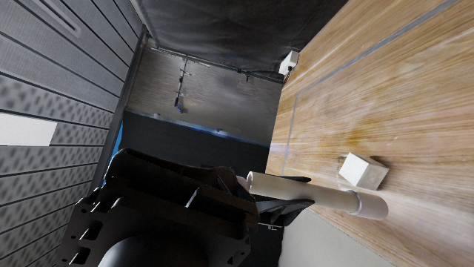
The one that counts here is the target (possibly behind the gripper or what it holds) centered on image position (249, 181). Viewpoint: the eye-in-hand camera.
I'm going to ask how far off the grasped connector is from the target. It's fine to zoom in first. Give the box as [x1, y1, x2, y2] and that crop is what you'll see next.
[210, 140, 310, 240]
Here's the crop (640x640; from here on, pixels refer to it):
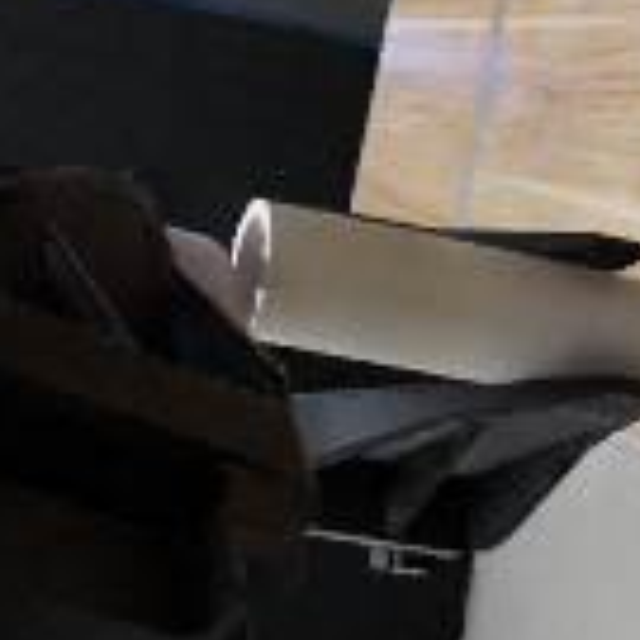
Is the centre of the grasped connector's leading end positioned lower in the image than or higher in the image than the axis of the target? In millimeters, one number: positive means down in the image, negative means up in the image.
13
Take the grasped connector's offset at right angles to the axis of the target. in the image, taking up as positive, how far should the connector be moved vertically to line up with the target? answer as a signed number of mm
+13 mm
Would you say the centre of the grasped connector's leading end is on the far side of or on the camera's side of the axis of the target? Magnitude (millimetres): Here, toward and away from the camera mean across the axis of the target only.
Unclear from this view: probably between 10 mm to the camera's side and 5 mm to the far side. I'd look again from closer, or from another side.
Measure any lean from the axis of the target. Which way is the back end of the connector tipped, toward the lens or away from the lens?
Toward the lens
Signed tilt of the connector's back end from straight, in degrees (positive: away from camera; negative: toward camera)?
-24.8°
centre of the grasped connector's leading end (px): (187, 324)
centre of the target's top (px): (247, 266)
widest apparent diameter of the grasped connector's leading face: 183 px
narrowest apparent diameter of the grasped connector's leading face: 107 px
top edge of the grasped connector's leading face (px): (203, 236)
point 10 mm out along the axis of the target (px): (199, 256)
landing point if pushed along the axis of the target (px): (238, 333)
